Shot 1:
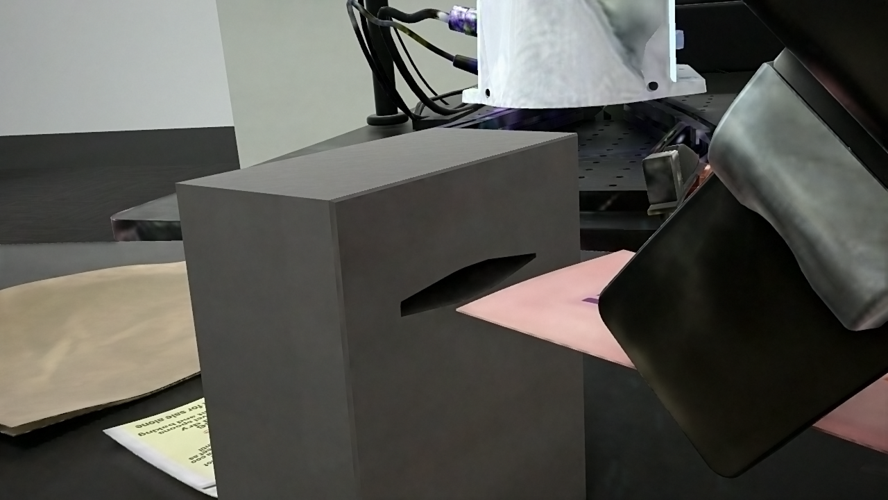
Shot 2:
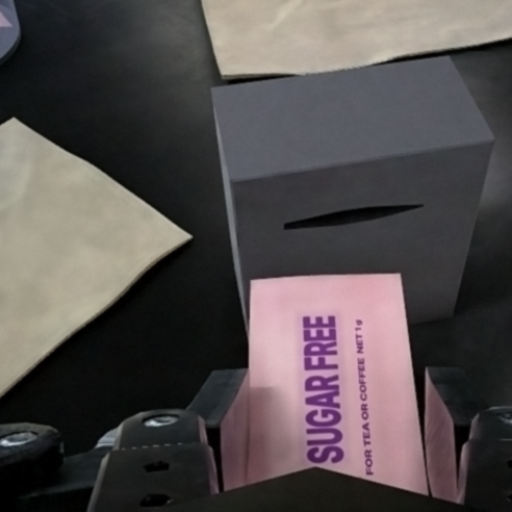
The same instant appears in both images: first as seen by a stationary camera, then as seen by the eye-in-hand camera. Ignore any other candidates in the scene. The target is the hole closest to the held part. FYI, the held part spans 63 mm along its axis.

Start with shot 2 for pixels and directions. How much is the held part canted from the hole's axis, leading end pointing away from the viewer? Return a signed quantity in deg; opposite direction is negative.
-0.6
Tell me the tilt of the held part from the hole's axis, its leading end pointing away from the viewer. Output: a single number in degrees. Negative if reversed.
-0.6
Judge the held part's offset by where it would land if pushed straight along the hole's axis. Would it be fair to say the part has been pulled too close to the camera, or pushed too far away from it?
pulled
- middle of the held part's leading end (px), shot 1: [545, 275]
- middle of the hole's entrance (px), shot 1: [474, 280]
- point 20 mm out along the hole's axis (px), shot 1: [577, 297]
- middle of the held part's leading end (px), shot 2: [325, 275]
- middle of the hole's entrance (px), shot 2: [354, 216]
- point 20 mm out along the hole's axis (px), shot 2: [375, 275]
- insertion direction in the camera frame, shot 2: [-0.22, -0.73, 0.65]
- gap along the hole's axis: 22.8 mm
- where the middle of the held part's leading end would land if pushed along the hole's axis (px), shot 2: [305, 205]
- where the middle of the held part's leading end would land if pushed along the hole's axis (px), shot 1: [421, 256]
